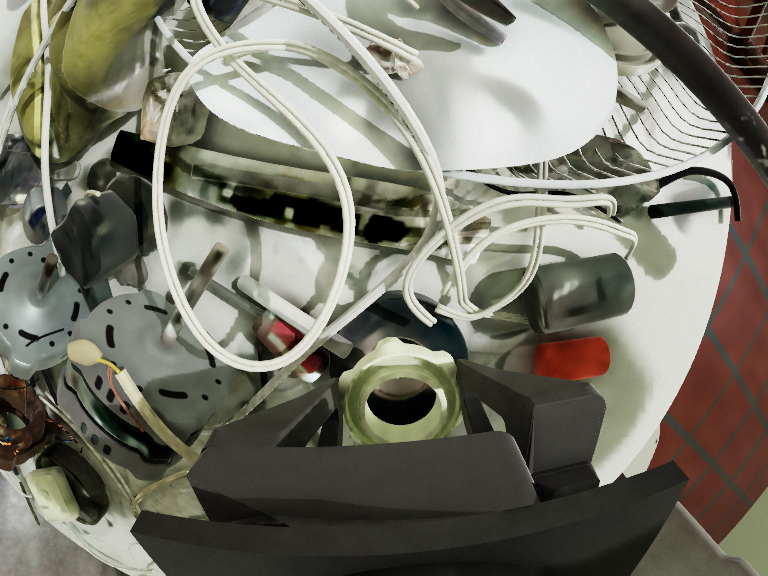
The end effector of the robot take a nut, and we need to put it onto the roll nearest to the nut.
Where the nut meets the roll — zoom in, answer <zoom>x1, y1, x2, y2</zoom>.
<zoom>200, 190, 510, 500</zoom>
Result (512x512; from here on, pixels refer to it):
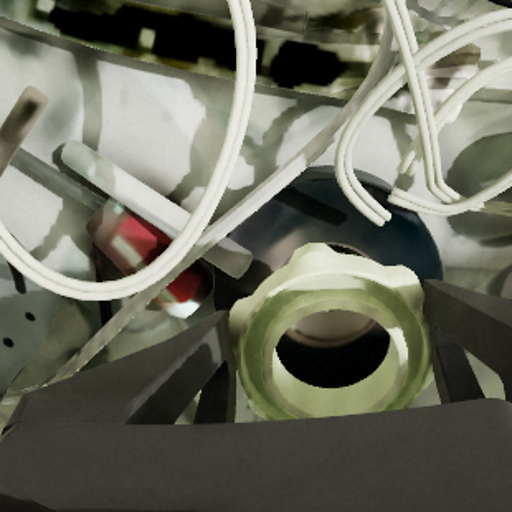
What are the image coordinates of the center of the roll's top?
(329, 293)
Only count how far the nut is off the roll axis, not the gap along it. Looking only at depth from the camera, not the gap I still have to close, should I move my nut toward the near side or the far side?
Toward the far side.
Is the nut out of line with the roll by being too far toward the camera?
Yes
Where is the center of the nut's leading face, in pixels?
(332, 339)
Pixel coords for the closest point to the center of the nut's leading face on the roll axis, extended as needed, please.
(335, 356)
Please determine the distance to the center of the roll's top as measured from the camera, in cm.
20.4 cm
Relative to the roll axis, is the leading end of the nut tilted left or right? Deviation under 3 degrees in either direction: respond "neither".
neither
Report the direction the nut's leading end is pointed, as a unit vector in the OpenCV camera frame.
[0.00, -0.20, 0.98]
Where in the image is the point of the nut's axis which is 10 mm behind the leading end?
(334, 357)
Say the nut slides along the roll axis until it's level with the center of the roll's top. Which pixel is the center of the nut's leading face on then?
(327, 278)
